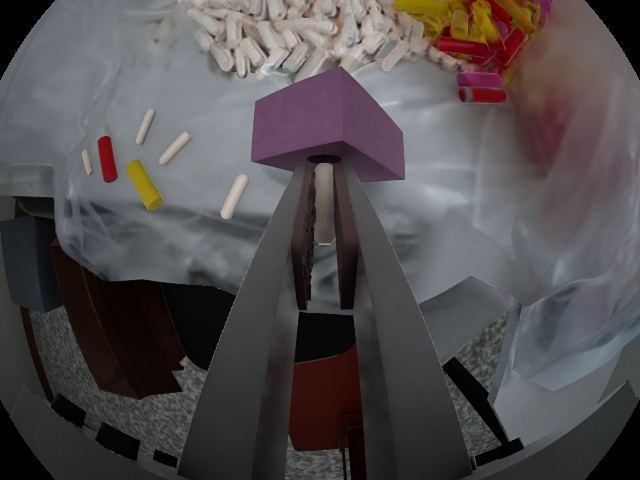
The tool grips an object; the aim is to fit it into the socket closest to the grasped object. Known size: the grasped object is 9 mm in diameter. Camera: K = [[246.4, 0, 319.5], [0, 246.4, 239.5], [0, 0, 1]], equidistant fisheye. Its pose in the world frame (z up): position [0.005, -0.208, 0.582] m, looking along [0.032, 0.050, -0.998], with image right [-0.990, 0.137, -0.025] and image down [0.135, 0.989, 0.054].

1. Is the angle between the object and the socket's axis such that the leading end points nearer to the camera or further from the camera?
Further

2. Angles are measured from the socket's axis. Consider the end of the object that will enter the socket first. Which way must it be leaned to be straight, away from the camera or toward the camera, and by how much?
Toward the camera, 12°

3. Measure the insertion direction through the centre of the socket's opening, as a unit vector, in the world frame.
[-0.14, -0.99, 0.00]

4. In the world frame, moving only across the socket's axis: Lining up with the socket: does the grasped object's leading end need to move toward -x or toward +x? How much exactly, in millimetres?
+x, 0.3 mm

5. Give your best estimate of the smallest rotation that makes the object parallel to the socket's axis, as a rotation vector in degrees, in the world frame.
[-11, 2, 0]

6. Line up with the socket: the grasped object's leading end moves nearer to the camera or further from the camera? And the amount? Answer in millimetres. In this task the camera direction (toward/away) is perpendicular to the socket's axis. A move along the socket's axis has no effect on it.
Nearer, 0.2 mm
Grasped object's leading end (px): (324, 165)
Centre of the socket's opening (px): (324, 159)
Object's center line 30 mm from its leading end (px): (324, 237)
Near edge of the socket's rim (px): (324, 154)
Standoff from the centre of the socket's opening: 2.5 mm
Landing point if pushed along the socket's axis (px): (324, 159)
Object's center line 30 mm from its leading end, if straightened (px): (324, 238)
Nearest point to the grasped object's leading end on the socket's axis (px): (324, 165)
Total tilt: 12 degrees
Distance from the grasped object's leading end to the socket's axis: 0.3 mm
